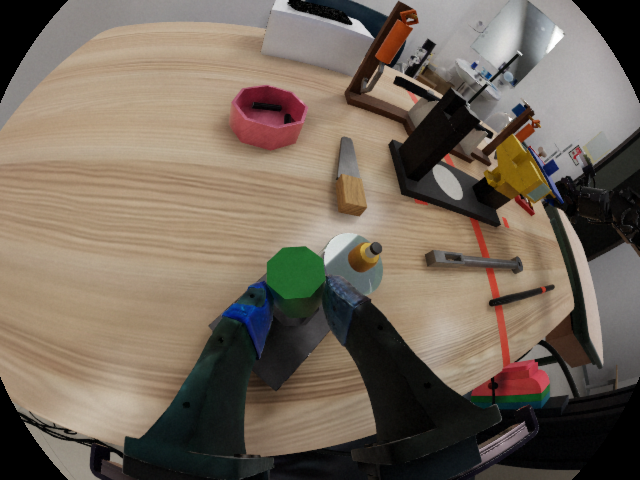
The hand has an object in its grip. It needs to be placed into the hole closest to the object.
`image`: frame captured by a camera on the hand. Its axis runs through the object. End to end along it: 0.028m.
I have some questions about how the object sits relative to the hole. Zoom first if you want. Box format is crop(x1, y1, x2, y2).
crop(250, 220, 380, 350)
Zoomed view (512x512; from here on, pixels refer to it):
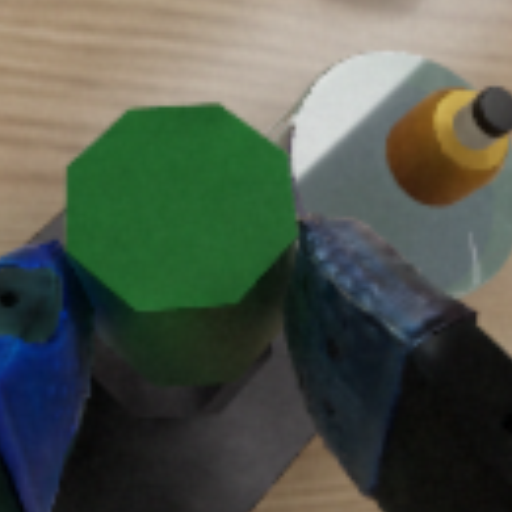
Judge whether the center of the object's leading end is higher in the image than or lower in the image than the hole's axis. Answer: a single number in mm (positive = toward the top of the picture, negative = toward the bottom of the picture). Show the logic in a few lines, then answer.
Leading end at (189, 298), hole at (172, 313)
Gap along the axis ≈ 9.4 mm
Pushed straight in, it lands at (172, 311)
Its miss has a component of 1.5 px toward the top of the picture
Scale that way ≈ 6.97 px/mm
Offset = 1.5 / 6.97 = 0.2 mm
Answer: +0.2
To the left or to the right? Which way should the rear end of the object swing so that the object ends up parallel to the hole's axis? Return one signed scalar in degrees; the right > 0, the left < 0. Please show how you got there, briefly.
Leading end at (189, 298)
20 mm back along its center line: (182, 233)
If it were straight, that would be at (237, 261)
The difference has a component of 53.0 px to the left
At about 8.68 px/mm, that's 53.0 / 8.68 = 6.1 mm
Its rear end leans asin(6.1 / 20) = 18° that way, so its leading end points to the right
Answer: +18
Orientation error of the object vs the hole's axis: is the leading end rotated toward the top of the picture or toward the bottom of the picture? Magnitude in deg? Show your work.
Leading end at (189, 298)
20 mm back along its center line: (182, 233)
If it were straight, that would be at (237, 261)
The difference has a component of 25.1 px toward the top of the picture
At about 8.62 px/mm, that's 25.1 / 8.62 = 2.9 mm
Its rear end leans asin(2.9 / 20) = 8° that way, so its leading end points toward the bottom of the picture
Answer: 8° down
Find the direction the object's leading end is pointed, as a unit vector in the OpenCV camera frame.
[-0.04, 0.57, 0.82]
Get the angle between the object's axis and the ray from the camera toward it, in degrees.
21
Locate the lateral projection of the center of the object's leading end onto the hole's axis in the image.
(190, 299)
